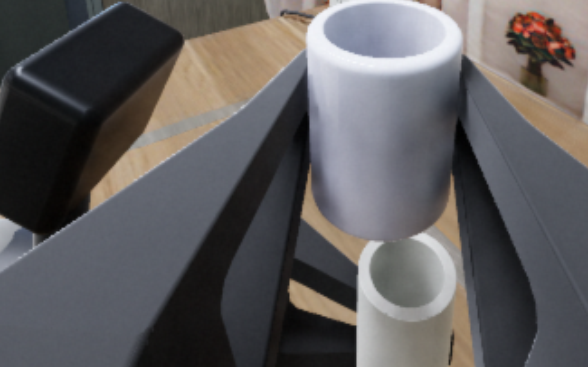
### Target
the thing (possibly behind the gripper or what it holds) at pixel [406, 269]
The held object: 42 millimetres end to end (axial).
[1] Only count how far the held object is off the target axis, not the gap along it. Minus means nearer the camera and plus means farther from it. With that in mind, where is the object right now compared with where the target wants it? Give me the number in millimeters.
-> -2.3 mm
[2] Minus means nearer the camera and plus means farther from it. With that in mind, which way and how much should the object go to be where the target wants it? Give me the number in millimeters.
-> +2.3 mm
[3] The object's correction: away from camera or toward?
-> Away from the camera.
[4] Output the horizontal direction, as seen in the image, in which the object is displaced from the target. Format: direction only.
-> left
